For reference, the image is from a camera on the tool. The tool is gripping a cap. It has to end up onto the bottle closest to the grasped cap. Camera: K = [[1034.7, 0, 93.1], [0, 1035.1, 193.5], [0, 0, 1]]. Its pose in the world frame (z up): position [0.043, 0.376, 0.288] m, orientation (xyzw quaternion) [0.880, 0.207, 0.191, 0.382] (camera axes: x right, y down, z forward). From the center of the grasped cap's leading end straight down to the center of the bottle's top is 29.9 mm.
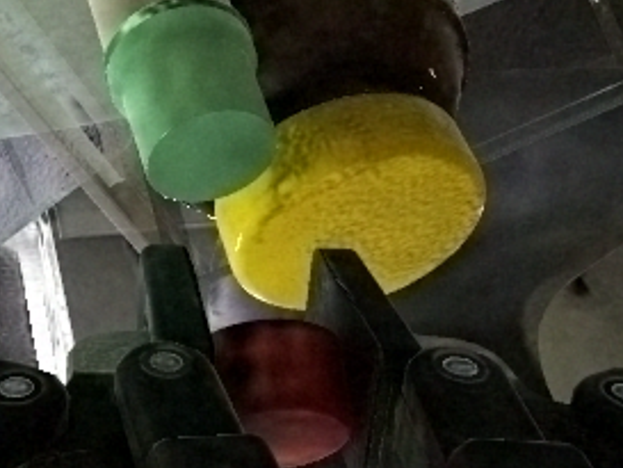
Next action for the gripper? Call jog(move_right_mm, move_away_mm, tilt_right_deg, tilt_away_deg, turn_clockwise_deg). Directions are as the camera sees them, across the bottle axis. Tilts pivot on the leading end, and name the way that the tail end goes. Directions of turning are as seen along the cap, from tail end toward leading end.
jog(2.7, -11.5, 9, -1, 0)

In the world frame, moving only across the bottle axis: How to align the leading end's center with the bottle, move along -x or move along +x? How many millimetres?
7 mm -x

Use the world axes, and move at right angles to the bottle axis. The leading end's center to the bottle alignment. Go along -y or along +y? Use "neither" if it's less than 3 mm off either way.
+y

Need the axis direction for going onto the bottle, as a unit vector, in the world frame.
[0.00, 0.00, -1.00]

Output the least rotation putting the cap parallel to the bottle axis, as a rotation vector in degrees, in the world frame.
[-7, 6, 0]
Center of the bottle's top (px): [212, 158]
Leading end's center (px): [261, 357]
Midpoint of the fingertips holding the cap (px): [240, 296]
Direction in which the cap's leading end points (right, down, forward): [-0.03, -0.80, 0.60]
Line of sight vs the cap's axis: 63°
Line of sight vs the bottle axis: 51°
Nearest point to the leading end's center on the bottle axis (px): [265, 314]
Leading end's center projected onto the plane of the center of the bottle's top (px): [210, 205]
